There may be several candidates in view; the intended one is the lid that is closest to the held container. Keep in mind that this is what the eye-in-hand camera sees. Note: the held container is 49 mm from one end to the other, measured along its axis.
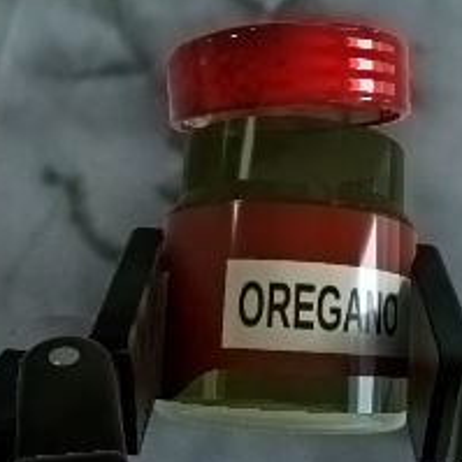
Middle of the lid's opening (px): (290,121)
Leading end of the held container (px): (294,153)
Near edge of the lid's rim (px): (289,104)
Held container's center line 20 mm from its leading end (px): (289,261)
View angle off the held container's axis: 72°
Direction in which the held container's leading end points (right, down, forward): [0.04, -0.97, 0.23]
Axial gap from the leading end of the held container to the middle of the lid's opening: 5.8 mm
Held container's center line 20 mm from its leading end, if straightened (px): (300,263)
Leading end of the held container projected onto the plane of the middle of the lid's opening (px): (292,122)

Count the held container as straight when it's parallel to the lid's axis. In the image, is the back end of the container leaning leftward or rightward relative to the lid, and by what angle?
Leftward, 6°

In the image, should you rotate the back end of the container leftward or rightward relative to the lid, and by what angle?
Rightward, 6°

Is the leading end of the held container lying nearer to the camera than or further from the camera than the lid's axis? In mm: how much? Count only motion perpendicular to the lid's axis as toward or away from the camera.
Can't tell exactly from this view: probably between 5.0 mm nearer and 9.0 mm further. A closer look or another angle would help.

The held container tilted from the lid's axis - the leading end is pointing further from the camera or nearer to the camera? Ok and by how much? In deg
Further, 13°

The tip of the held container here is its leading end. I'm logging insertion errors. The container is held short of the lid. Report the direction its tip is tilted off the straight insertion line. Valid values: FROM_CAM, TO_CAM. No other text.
FROM_CAM
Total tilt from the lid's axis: 14°
